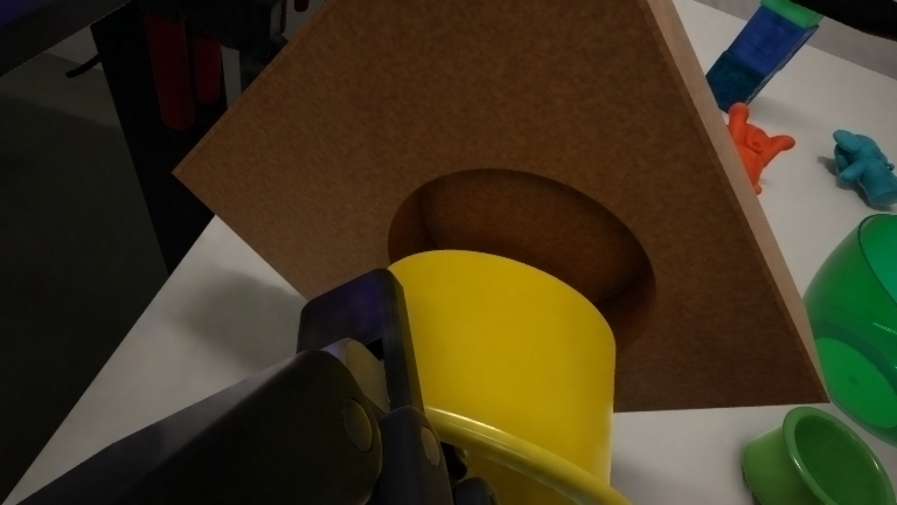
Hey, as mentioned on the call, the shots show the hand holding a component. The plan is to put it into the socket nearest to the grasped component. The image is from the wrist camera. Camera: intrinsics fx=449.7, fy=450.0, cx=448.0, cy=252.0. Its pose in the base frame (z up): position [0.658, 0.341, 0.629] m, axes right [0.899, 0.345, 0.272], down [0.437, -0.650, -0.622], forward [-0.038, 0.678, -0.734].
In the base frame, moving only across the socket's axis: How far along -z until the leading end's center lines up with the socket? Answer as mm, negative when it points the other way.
-10.8

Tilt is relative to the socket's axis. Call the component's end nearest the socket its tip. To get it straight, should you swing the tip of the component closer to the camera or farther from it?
farther

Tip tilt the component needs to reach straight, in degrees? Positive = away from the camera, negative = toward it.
+7°

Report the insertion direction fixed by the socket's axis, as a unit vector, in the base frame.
[0.00, 1.00, 0.00]

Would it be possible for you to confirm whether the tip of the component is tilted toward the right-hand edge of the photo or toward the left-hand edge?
It is tilted toward the left-hand edge.

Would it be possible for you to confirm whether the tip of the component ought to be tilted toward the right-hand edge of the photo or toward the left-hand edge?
It ought to be tilted toward the right-hand edge.

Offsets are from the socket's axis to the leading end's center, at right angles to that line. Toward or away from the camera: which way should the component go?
Toward the camera

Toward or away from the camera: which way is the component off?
Away from the camera

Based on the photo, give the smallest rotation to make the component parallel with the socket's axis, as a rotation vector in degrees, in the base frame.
[-6, 0, -5]

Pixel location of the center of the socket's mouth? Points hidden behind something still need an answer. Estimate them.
[509, 285]

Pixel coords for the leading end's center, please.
[490, 324]

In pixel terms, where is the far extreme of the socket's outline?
[483, 354]

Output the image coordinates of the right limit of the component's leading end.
[604, 361]

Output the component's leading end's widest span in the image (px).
238

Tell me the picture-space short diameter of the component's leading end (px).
120

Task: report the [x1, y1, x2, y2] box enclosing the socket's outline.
[387, 168, 655, 368]

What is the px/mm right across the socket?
3.5

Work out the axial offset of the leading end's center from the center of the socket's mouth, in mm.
7.4

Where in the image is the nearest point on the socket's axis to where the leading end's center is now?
[502, 304]

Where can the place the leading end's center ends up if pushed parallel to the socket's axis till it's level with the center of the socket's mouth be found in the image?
[496, 305]
